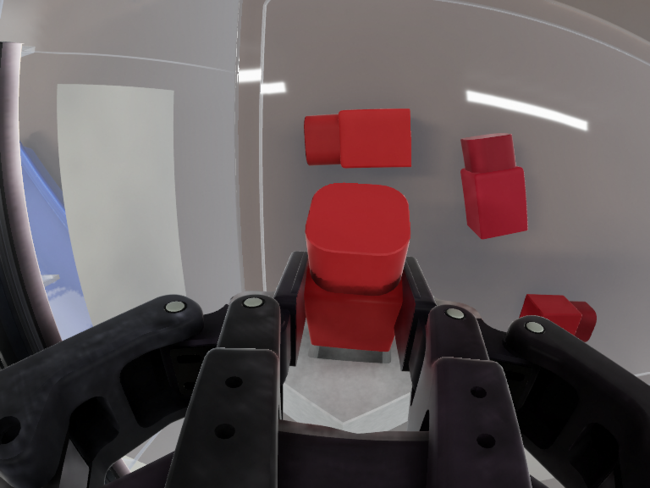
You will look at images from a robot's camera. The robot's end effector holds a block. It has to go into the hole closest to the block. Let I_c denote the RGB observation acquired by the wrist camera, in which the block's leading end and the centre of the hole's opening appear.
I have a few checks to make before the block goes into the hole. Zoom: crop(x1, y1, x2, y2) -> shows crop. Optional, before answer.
crop(190, 110, 490, 410)
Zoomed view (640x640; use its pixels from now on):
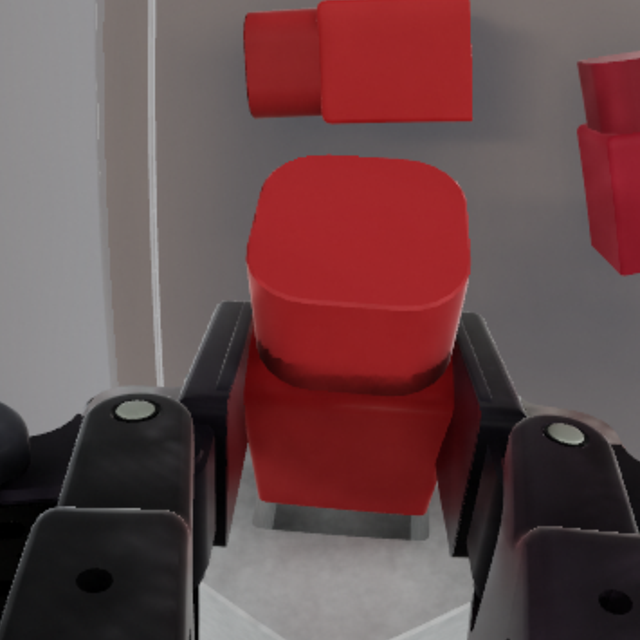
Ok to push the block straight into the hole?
No. Tilt the block's rear end 10 degrees further from the camera, pivoting on its leading end. Then push it straight in.
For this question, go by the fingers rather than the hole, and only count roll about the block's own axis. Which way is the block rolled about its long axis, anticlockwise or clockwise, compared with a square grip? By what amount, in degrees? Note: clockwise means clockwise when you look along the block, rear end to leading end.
Clockwise, 2 degrees
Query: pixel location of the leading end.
(349, 436)
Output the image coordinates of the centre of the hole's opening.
(346, 464)
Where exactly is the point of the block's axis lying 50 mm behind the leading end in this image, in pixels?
(359, 259)
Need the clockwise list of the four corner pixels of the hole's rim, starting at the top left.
(275, 397), (428, 407), (429, 541), (250, 527)
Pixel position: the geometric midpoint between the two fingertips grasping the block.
(348, 363)
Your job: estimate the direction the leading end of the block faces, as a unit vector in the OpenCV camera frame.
[0.04, 0.67, 0.75]
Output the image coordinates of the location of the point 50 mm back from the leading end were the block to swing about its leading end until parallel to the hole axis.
(362, 221)
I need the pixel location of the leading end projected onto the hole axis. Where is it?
(348, 438)
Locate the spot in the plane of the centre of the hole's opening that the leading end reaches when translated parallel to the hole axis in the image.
(347, 462)
